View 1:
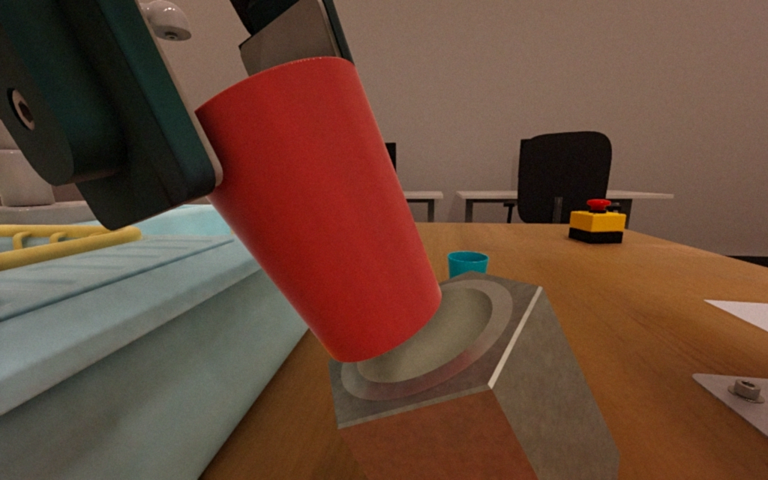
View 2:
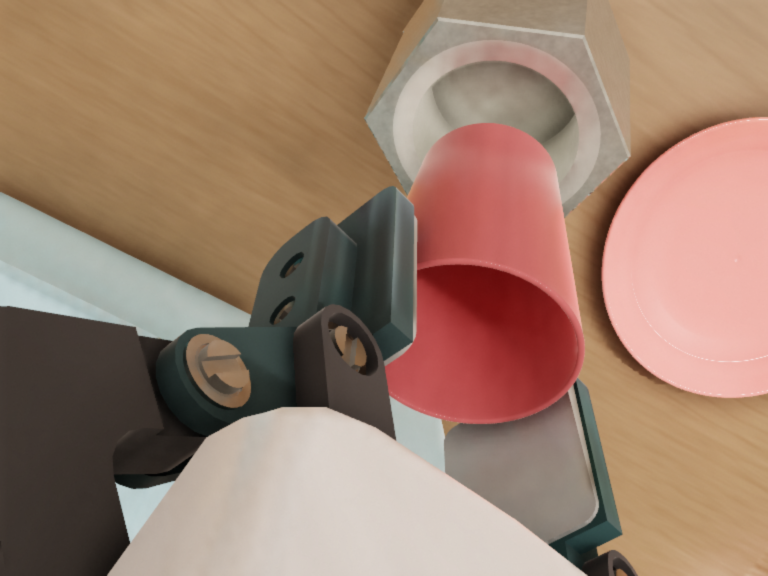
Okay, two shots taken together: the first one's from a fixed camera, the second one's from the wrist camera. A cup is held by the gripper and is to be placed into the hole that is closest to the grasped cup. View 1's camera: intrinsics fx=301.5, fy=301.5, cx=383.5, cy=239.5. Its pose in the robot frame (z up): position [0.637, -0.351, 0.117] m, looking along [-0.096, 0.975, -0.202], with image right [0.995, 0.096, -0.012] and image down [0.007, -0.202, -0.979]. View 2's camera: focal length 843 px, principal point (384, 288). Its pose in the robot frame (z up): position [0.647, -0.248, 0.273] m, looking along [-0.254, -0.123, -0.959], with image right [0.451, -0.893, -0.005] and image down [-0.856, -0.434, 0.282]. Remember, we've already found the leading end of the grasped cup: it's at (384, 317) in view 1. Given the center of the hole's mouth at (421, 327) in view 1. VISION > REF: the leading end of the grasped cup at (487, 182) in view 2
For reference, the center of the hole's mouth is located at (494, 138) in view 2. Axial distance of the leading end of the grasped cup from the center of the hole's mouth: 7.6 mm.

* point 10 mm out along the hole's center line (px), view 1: (403, 295)
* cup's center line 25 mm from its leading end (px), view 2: (478, 251)
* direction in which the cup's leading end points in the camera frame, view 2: [0.16, -0.66, 0.74]
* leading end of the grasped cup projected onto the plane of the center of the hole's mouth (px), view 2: (491, 164)
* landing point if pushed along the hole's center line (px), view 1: (398, 343)

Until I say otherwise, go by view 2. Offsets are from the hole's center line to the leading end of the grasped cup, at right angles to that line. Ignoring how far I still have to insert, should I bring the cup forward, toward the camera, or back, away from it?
I should bring it forward.

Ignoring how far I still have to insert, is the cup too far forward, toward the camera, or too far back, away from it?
It's too far back.

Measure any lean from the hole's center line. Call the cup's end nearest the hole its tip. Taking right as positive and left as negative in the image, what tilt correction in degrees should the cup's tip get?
3°

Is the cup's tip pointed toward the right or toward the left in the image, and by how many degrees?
Toward the left, 3°

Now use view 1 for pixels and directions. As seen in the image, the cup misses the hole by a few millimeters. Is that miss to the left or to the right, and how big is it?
To the left, 7 mm

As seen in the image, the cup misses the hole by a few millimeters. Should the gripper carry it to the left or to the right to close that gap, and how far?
To the right, 7 mm
